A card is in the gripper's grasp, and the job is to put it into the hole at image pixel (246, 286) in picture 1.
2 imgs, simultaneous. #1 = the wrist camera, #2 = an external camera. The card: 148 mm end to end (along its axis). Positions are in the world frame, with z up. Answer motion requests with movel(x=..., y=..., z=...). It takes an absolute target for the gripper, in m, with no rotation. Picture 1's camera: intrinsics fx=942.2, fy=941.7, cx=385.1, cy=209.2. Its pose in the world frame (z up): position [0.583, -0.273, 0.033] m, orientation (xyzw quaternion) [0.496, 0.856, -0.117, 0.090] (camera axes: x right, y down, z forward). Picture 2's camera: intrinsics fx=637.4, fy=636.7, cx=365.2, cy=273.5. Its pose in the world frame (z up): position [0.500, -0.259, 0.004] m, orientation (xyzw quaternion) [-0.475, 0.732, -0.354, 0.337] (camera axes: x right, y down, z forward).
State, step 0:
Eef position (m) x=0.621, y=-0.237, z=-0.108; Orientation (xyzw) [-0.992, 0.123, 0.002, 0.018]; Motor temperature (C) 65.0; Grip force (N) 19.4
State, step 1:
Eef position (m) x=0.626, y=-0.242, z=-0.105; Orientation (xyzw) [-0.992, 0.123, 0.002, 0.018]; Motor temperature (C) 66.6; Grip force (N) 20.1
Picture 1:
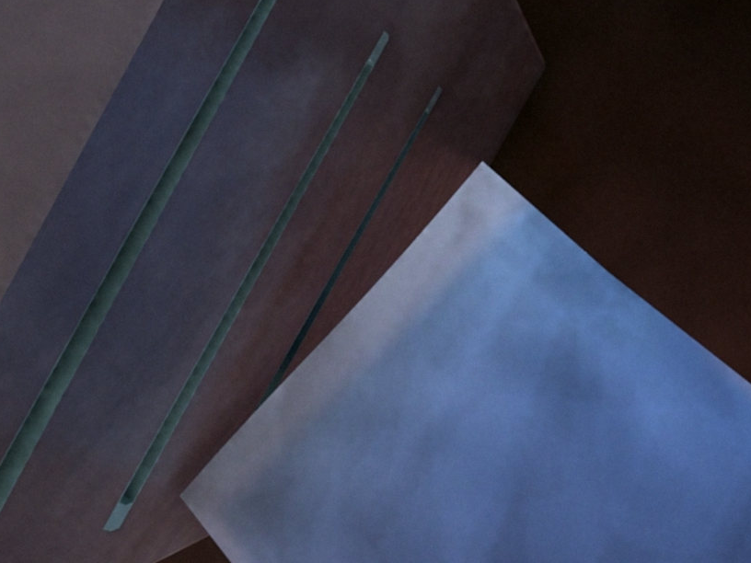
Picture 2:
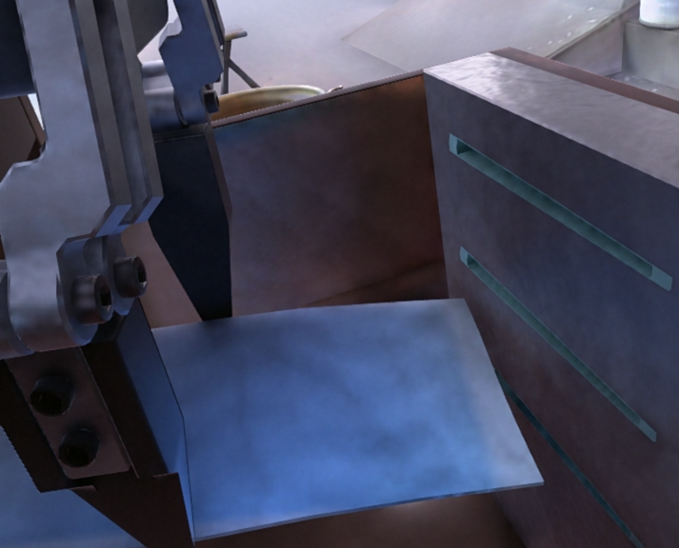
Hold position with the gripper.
movel(x=0.626, y=-0.242, z=-0.105)
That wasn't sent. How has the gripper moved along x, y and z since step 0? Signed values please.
x=0.005, y=-0.005, z=0.003
